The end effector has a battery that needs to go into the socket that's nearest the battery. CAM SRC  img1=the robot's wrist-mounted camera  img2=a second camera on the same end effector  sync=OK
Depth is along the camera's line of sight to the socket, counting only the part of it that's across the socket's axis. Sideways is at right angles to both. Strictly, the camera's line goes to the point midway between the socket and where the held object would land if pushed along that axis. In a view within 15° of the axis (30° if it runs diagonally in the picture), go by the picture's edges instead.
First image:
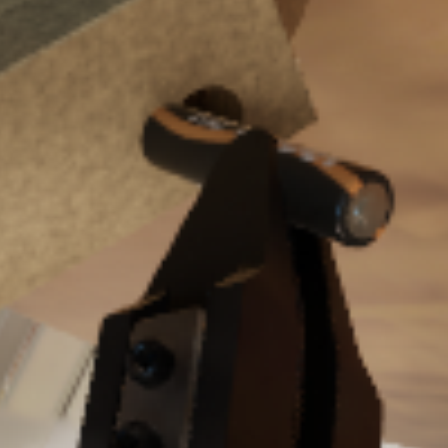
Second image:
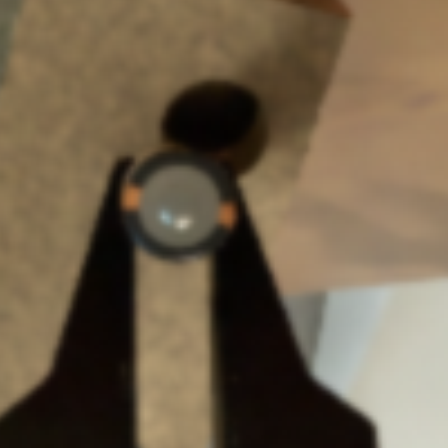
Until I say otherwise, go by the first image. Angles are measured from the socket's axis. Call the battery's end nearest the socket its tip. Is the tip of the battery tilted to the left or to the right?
The tip is tilted to the left.
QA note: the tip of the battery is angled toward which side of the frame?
Left
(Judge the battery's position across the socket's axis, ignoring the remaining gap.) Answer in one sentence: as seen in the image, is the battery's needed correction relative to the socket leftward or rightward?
Its needed correction is rightward.
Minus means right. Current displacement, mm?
6 mm
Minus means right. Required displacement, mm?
-6 mm
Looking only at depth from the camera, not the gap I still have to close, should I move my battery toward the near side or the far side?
Toward the far side.
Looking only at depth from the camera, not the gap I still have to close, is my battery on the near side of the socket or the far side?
It's on the near side.
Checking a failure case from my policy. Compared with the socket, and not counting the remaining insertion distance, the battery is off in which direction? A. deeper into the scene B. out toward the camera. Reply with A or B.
B
